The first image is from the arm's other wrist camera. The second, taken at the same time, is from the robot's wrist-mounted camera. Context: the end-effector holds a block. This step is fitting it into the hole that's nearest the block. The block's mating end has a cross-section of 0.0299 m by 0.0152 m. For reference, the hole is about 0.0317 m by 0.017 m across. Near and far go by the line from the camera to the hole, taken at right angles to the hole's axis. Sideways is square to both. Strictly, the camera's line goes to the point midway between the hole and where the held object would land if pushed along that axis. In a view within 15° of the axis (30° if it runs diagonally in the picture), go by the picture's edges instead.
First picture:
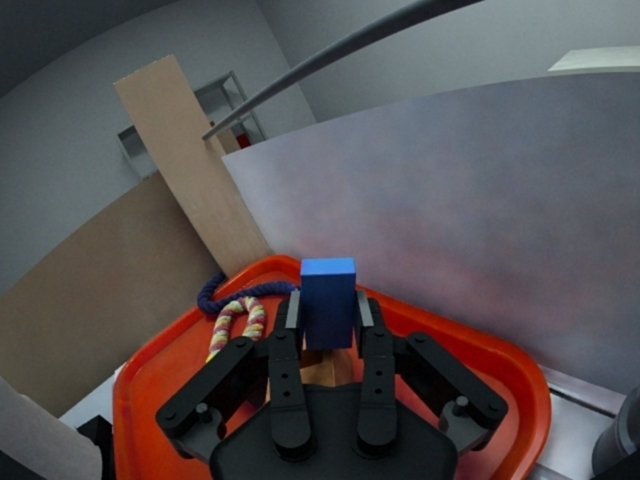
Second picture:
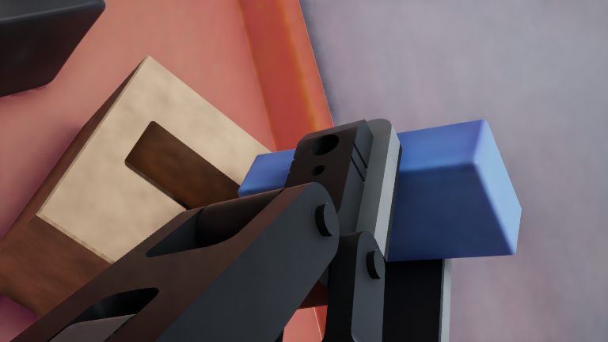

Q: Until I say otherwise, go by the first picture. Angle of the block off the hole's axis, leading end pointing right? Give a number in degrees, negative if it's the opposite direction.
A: -19.2
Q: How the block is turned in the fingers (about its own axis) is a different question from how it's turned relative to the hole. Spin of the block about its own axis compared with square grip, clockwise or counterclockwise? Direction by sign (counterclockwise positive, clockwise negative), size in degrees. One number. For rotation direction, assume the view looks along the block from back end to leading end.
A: -0.4
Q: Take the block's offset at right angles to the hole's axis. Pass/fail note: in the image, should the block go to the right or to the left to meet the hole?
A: To the left
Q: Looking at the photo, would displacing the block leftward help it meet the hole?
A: Yes
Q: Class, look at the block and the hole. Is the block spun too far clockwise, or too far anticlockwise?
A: clockwise
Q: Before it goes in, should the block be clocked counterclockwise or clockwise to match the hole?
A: counterclockwise
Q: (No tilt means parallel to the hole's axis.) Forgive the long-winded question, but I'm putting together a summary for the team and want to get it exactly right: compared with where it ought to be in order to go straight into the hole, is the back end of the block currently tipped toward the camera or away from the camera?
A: Toward
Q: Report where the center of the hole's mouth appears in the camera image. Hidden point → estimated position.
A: (301, 359)
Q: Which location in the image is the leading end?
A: (329, 341)
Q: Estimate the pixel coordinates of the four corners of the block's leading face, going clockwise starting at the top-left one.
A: (306, 333), (351, 332), (352, 349), (306, 350)
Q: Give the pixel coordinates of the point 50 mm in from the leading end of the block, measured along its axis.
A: (327, 280)
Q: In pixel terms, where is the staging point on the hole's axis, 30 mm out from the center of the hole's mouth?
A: (279, 330)
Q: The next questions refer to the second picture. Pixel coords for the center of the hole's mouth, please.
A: (187, 177)
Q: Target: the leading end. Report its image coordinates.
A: (272, 212)
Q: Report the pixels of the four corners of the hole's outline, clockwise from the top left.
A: (151, 118), (245, 189), (224, 236), (122, 163)
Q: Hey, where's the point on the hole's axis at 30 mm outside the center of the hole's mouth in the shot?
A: (255, 123)
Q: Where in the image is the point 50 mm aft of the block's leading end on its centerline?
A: (454, 189)
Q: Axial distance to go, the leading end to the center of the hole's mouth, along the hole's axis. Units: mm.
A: 5.9 mm
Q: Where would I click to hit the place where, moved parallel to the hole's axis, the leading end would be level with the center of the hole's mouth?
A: (259, 220)
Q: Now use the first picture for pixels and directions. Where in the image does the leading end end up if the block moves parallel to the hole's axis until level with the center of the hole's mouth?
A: (332, 346)
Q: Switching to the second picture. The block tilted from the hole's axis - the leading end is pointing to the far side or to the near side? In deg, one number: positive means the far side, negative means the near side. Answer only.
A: -7.2
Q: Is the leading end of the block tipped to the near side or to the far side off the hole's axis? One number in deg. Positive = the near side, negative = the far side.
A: 7.2
